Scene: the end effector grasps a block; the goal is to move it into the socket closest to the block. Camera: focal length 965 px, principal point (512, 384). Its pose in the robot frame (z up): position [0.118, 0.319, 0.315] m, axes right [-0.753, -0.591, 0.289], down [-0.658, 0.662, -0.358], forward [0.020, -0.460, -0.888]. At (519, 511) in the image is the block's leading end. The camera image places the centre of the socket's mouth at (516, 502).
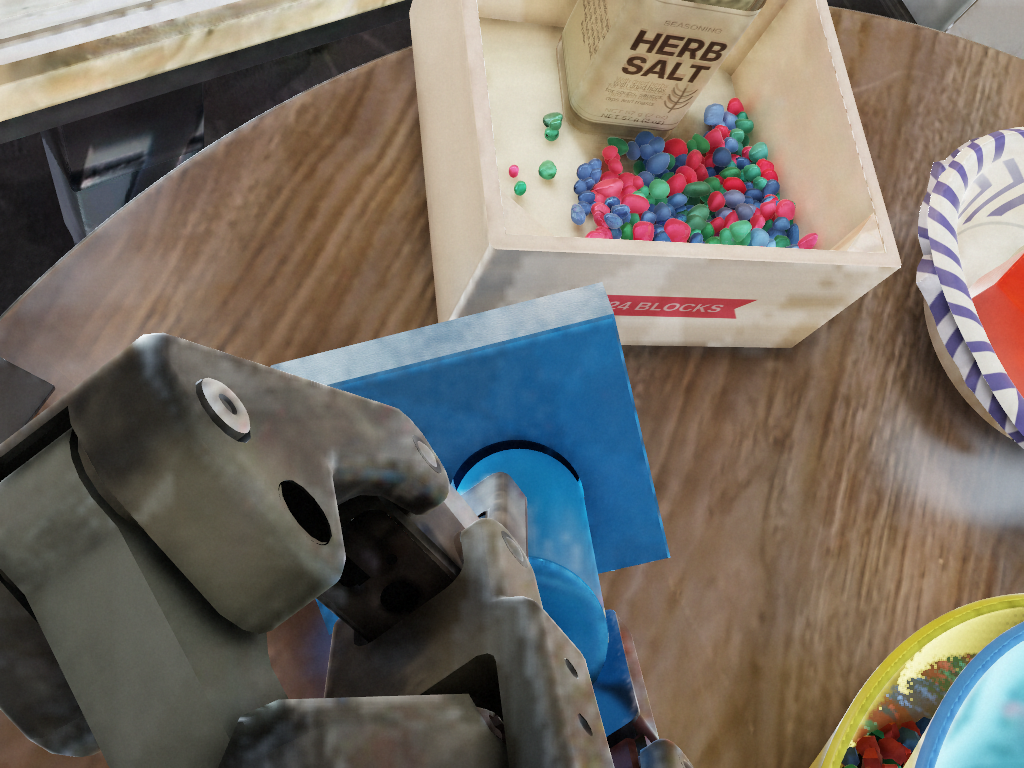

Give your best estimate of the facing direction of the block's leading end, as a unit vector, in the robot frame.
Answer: [0.16, -0.60, -0.78]
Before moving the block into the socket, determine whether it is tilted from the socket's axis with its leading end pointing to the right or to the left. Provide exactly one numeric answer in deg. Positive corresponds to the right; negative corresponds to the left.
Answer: 1
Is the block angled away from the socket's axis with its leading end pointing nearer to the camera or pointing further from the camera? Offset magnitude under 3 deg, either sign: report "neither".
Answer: Further
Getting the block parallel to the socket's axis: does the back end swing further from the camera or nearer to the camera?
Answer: Further
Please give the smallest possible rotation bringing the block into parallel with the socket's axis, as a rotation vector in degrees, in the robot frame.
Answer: [-5, -4, 2]
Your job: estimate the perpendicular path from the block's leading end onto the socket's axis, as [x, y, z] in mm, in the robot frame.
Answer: [0.4, 0.4, -0.3]
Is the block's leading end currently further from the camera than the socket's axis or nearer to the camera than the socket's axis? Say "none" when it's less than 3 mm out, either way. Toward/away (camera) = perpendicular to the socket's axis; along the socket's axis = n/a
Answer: none
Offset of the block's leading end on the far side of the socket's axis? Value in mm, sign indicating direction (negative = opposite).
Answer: -0.1
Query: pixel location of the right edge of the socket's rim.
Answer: (584, 501)
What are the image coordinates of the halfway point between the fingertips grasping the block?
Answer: (521, 583)
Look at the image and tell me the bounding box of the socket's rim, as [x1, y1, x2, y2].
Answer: [448, 439, 584, 562]
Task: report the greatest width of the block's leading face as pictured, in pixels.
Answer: 132 px
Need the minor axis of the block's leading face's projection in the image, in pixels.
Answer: 124 px
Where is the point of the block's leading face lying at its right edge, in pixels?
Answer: (585, 510)
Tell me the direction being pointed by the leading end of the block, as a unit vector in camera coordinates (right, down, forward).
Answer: [0.01, -0.22, 0.97]
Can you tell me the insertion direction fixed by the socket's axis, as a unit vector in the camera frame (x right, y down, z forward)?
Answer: [0.00, -0.34, 0.94]
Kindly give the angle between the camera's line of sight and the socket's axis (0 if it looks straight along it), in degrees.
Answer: 27 deg
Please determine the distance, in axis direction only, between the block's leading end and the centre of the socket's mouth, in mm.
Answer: 4.6 mm
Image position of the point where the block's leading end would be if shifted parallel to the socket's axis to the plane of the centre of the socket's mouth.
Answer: (519, 502)
